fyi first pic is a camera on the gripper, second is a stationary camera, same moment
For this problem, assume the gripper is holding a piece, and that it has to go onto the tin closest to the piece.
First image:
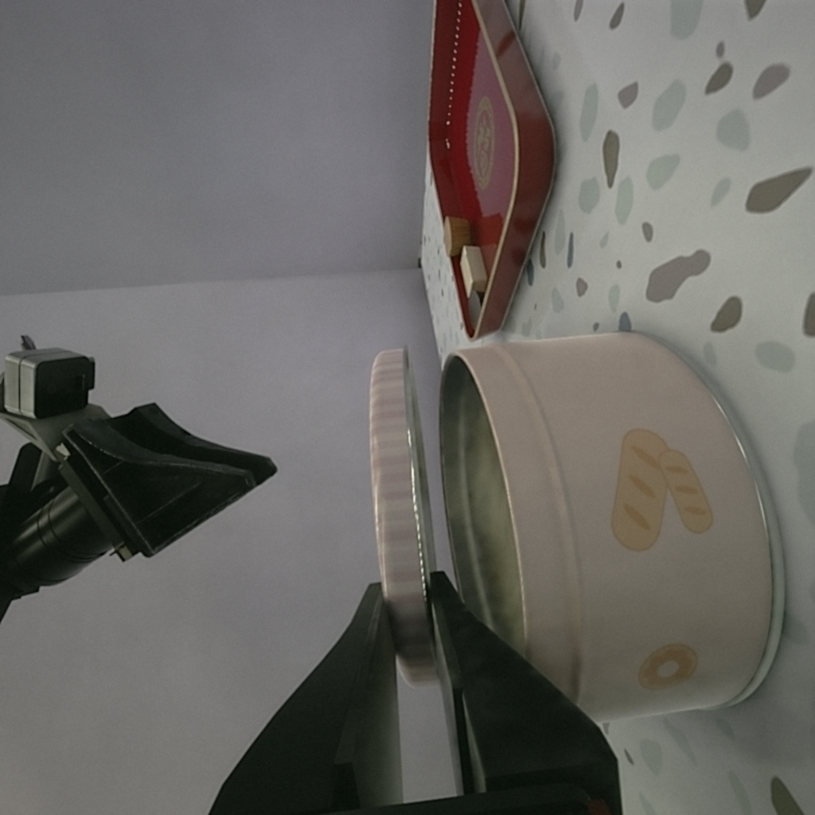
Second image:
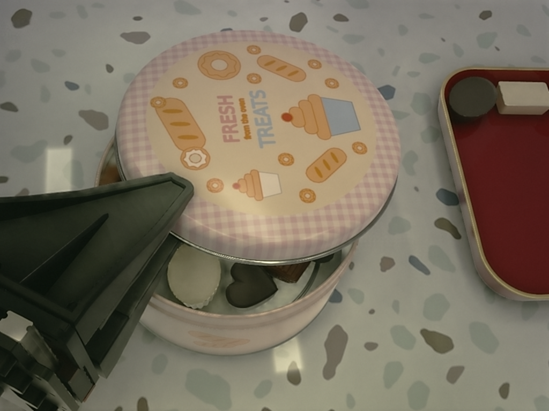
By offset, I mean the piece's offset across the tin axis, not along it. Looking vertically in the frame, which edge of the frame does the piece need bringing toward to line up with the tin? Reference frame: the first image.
The bottom edge
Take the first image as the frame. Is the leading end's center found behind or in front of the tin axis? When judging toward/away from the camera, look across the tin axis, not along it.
behind
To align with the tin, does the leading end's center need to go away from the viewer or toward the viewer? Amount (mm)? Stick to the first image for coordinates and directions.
toward, 20.9 mm
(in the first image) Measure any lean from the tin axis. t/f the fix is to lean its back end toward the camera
true
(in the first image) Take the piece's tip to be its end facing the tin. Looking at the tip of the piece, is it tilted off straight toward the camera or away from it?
Toward
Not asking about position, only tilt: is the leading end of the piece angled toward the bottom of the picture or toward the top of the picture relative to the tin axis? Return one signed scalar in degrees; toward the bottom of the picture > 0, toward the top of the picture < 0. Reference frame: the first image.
+1
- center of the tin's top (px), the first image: [467, 523]
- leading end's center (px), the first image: [427, 504]
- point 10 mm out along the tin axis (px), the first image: [442, 526]
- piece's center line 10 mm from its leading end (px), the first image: [404, 506]
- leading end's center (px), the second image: [260, 141]
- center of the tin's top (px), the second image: [233, 186]
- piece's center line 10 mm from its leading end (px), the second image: [262, 127]
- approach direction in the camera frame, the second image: [-0.11, 0.46, 0.88]
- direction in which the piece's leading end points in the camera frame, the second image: [-0.14, 0.56, 0.82]
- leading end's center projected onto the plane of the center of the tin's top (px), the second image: [258, 154]
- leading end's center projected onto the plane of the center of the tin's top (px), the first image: [456, 500]
